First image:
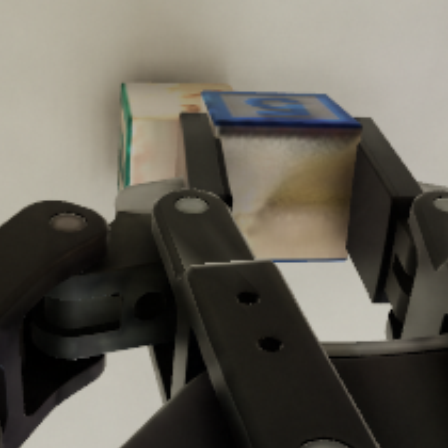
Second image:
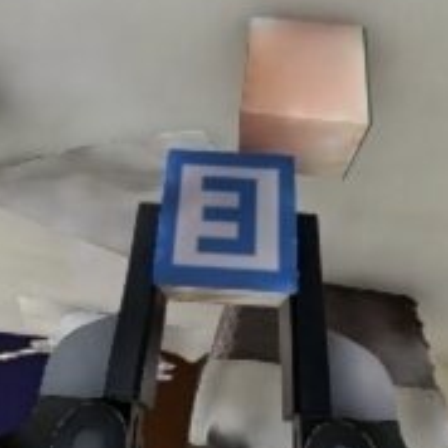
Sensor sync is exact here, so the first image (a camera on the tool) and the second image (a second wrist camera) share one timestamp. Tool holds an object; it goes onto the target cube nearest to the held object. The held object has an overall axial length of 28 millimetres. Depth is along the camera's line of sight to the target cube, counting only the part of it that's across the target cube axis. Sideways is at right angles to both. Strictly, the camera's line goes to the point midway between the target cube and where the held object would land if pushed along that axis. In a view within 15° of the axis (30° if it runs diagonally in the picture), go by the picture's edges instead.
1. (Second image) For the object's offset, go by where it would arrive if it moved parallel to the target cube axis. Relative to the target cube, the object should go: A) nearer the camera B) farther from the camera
A
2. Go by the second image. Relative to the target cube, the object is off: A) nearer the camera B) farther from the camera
B
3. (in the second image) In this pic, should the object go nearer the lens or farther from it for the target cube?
Nearer
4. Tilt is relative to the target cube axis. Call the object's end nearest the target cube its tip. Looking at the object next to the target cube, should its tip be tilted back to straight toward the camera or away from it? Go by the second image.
Its tip should be tilted back away from the camera.
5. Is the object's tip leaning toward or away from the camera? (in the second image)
It's leaning toward the camera.
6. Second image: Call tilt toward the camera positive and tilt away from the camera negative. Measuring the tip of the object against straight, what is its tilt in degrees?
+6°
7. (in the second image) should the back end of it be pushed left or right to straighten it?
left
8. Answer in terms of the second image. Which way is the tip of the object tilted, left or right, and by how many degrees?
Left, 3 degrees
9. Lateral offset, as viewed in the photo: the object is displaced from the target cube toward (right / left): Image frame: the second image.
Left
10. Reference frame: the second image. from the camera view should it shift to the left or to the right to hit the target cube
to the right
